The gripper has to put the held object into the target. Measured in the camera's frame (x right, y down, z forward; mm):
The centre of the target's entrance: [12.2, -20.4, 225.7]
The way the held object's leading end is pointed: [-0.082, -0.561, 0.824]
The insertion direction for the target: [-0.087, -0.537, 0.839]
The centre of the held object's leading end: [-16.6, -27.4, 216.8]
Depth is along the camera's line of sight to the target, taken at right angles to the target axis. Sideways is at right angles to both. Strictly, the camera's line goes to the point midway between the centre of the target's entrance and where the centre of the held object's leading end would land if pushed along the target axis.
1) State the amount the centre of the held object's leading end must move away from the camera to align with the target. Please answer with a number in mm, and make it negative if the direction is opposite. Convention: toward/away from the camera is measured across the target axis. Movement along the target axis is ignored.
15

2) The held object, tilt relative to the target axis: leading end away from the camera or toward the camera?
toward

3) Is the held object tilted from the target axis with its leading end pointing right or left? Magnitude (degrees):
0°

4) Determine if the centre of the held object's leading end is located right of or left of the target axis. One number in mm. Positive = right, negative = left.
-27
